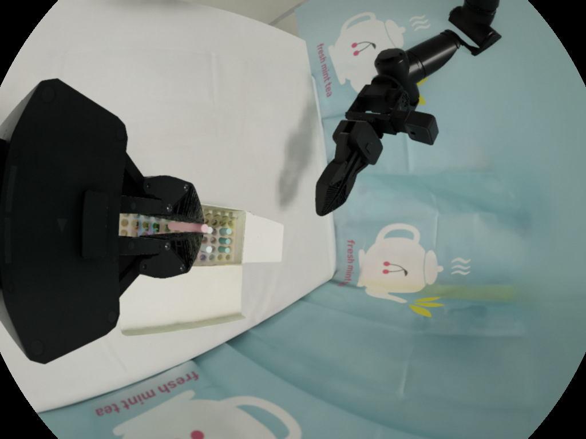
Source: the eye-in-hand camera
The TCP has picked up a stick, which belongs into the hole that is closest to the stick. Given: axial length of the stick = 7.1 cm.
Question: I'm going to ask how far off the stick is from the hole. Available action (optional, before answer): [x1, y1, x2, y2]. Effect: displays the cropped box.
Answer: [100, 190, 200, 290]
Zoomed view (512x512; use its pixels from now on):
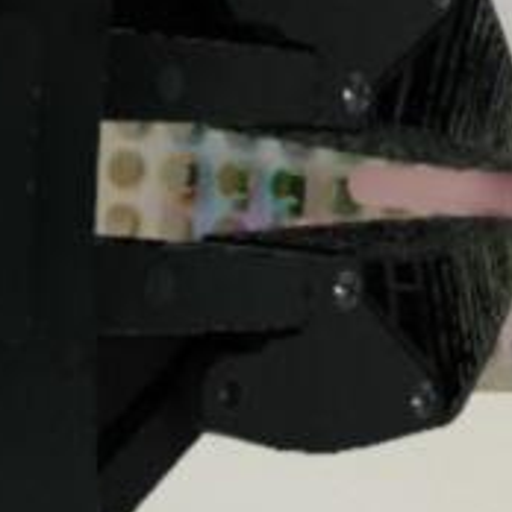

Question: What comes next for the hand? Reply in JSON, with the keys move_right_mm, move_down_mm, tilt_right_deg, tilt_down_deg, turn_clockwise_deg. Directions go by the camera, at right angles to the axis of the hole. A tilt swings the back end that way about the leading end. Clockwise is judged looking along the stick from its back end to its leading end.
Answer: {"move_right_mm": 2.3, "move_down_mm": 2.1, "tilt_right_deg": -9, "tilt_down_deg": 0, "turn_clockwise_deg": 0}
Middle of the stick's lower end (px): (365, 185)
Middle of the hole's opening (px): (341, 190)
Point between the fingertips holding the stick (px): (510, 195)
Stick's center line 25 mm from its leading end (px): (416, 189)
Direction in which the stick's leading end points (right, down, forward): [-0.84, -0.01, 0.55]
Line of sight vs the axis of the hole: 15°
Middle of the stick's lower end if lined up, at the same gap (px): (375, 195)
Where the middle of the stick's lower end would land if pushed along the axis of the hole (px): (332, 182)
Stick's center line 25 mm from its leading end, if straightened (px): (398, 189)
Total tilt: 9°
